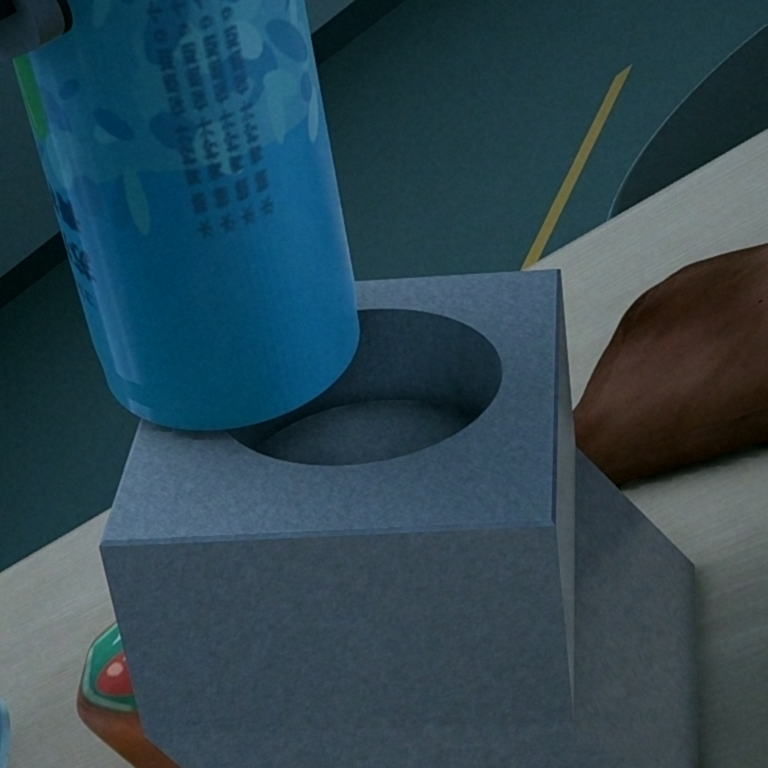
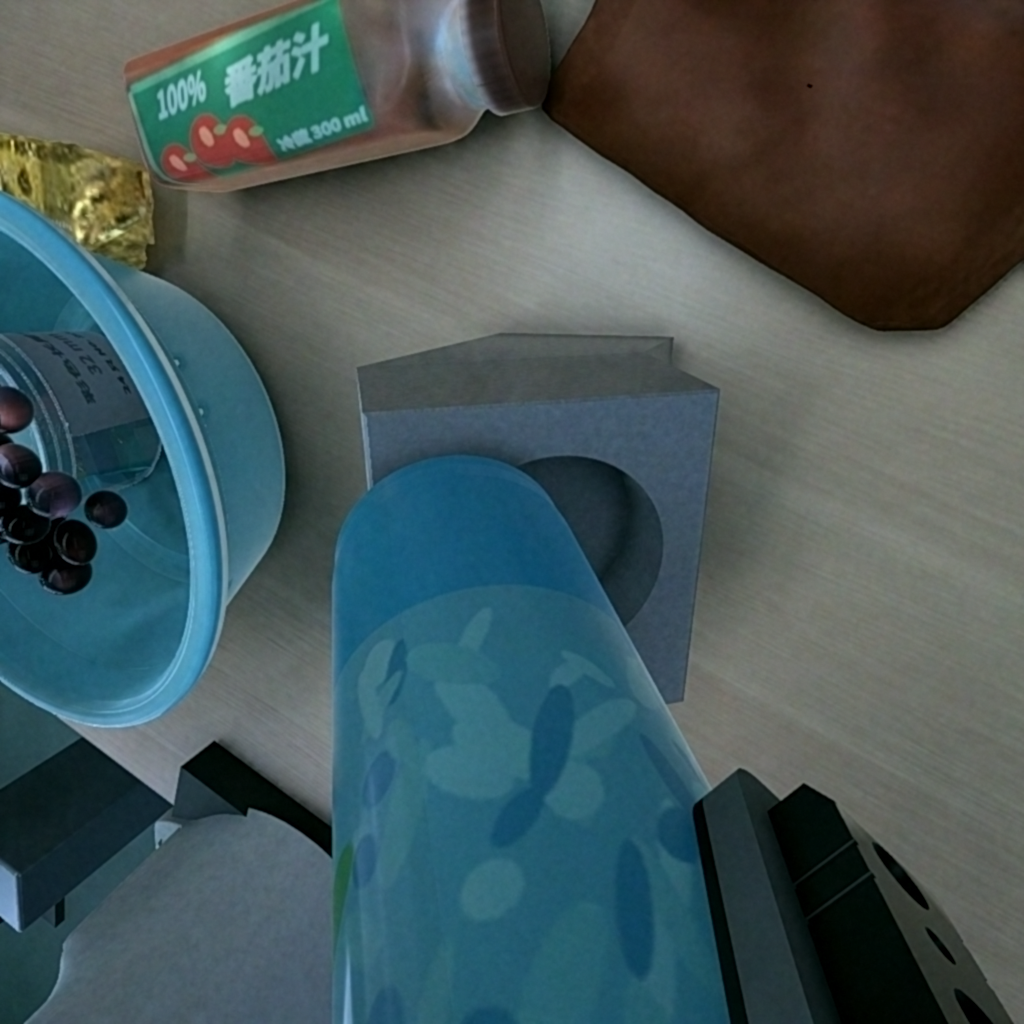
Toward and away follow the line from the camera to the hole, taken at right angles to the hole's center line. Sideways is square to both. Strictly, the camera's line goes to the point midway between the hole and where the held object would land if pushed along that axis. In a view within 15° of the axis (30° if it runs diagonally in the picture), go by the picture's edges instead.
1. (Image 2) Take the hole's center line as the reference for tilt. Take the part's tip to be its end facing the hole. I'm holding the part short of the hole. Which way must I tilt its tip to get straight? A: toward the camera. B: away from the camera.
B

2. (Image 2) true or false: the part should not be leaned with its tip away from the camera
false

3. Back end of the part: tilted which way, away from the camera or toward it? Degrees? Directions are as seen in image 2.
Away from the camera, 6°

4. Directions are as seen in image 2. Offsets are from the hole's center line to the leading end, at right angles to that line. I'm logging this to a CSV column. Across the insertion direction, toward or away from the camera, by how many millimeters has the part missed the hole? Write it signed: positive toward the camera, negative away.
17

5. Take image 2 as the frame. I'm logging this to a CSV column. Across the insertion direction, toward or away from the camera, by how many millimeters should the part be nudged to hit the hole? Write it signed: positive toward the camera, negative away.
-17

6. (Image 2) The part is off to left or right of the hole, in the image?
Left

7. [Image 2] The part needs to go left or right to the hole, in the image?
Right

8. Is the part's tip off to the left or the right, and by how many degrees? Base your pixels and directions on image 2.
The right, 3°
